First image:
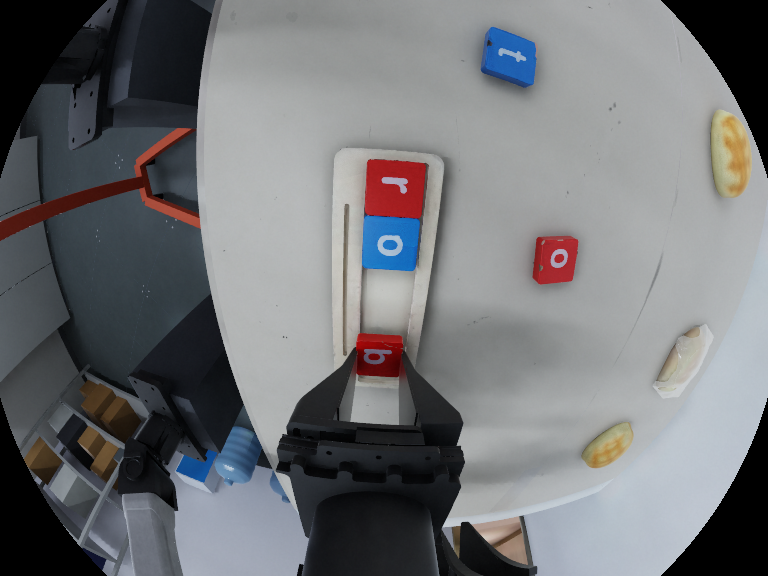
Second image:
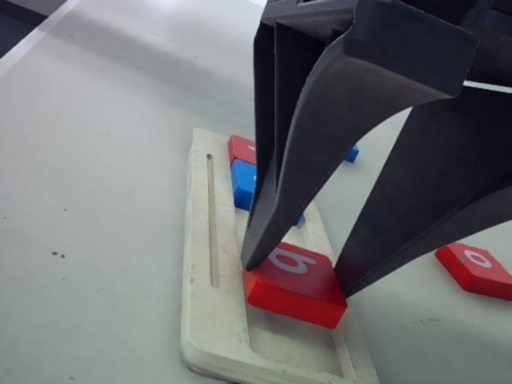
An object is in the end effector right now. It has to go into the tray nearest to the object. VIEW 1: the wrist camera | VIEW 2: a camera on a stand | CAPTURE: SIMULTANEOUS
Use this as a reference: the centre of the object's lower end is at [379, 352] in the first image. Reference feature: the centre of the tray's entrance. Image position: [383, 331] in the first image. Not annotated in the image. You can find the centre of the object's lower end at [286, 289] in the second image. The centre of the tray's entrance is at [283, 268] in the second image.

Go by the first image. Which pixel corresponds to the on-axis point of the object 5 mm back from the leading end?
[378, 356]
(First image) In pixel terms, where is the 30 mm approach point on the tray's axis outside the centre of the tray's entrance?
[383, 359]
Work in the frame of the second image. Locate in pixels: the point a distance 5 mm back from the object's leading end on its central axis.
[292, 277]
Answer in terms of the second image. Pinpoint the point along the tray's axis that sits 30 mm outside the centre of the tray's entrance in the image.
[318, 199]
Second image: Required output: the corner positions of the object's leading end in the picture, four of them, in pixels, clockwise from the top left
[239, 251], [318, 276], [337, 331], [246, 305]
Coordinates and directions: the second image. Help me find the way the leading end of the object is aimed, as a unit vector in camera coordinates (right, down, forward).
[-0.39, 0.84, 0.37]
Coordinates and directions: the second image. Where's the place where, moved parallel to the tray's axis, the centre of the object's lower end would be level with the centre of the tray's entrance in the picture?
[283, 294]
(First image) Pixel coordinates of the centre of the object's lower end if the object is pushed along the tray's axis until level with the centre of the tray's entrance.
[379, 350]
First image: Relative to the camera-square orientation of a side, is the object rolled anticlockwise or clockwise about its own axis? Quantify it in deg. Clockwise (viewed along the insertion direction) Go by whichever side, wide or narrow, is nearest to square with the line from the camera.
1 degree clockwise
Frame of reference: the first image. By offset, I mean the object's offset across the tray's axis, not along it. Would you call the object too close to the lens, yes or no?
No
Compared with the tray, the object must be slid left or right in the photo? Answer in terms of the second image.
Left
